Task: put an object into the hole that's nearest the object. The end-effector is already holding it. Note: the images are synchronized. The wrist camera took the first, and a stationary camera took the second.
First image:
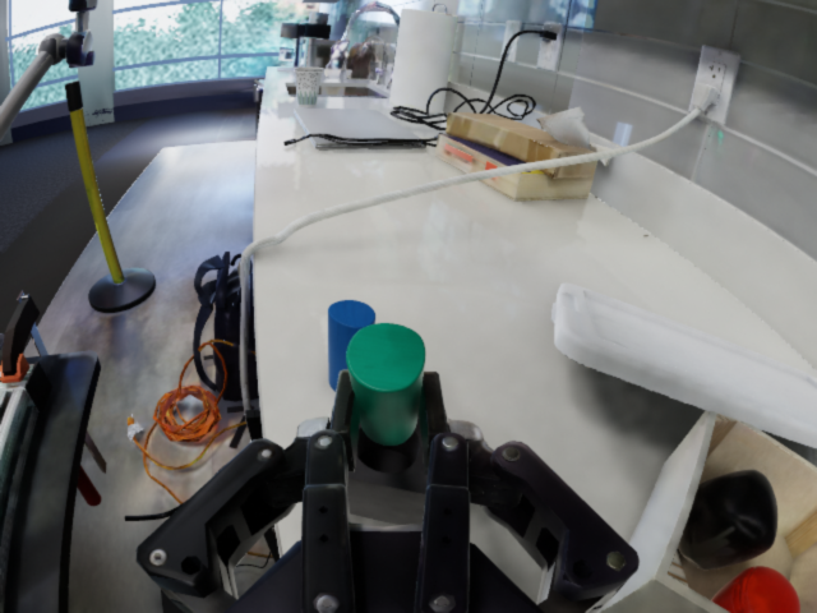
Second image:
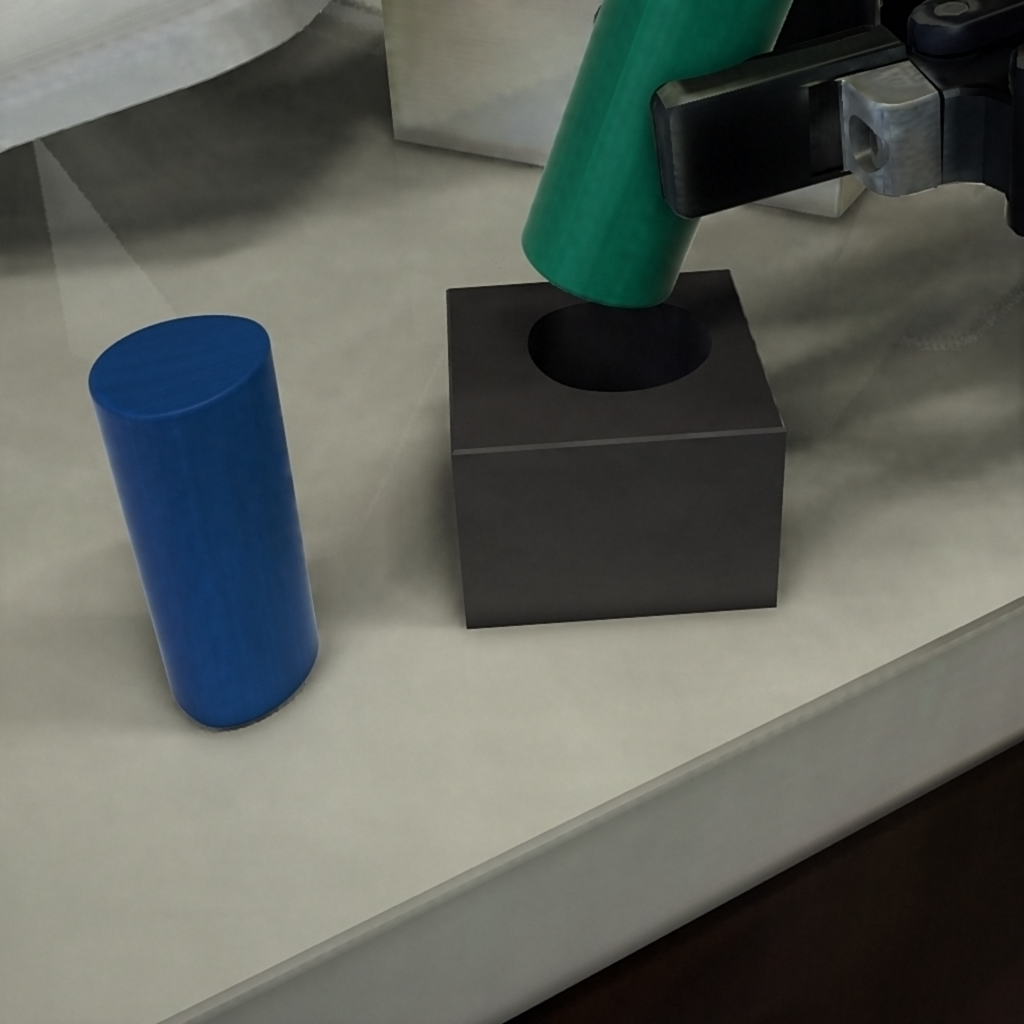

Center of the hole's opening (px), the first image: [387, 444]
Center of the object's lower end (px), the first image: [389, 418]
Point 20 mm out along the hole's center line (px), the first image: [390, 419]
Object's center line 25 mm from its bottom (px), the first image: [388, 397]
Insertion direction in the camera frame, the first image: [-0.11, 0.81, 0.57]
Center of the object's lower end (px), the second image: [594, 266]
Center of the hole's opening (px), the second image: [617, 342]
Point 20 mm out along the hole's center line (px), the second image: [616, 238]
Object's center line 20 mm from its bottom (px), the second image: [634, 160]
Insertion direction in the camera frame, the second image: [0.05, 0.81, 0.58]
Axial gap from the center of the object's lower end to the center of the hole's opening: 16 mm
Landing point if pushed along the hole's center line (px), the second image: [596, 347]
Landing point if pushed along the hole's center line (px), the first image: [386, 438]
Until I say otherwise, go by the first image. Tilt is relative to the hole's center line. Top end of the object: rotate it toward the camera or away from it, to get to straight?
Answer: Away
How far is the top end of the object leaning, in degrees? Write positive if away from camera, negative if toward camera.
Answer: -20°
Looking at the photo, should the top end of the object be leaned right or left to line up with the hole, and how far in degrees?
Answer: Right, 3°
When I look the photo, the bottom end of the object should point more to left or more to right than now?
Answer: left
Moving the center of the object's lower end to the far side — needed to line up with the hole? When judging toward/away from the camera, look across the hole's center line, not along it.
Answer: No
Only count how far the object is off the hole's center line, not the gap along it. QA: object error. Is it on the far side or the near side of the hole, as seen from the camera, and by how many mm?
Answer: Far side, 4 mm
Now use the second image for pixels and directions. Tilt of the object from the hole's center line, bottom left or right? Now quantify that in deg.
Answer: 20 degrees left
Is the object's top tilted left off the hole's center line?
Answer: No
